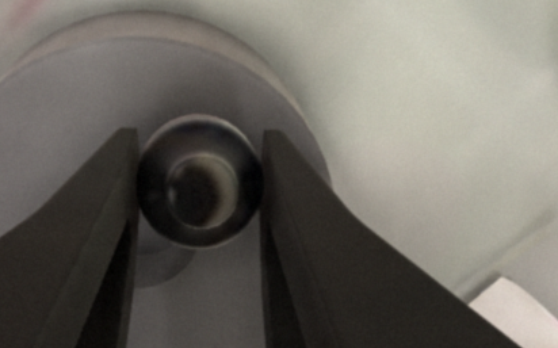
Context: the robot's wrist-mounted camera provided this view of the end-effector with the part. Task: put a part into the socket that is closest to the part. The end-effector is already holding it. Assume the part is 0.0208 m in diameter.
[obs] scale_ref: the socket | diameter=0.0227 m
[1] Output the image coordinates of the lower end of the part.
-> (198, 174)
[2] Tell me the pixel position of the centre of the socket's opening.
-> (137, 233)
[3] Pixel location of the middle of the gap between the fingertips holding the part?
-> (200, 158)
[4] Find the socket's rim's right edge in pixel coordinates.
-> (199, 234)
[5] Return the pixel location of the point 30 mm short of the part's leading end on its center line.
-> (202, 191)
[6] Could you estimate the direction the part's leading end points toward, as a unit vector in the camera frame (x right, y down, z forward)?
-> [-0.06, 0.07, 1.00]
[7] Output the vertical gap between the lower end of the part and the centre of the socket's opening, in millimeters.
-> 4.2 mm
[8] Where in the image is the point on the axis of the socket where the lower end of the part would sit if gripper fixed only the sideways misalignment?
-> (136, 244)
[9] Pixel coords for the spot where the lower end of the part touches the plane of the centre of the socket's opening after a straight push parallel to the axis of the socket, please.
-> (197, 165)
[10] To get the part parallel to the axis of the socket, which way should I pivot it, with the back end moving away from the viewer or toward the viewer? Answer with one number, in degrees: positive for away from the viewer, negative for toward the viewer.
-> 19
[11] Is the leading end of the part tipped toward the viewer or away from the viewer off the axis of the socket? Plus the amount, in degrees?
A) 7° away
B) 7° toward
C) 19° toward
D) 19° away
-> D
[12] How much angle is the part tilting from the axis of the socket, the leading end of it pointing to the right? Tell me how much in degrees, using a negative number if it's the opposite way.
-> 1
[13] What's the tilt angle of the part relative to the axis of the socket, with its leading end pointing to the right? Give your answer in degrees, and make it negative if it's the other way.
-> 1
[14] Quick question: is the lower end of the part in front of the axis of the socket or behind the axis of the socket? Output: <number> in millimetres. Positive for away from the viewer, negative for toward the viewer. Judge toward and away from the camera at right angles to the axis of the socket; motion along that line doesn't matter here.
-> -13.6
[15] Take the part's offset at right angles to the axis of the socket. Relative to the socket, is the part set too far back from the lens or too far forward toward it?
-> Too far forward toward the lens, 13.6 mm.
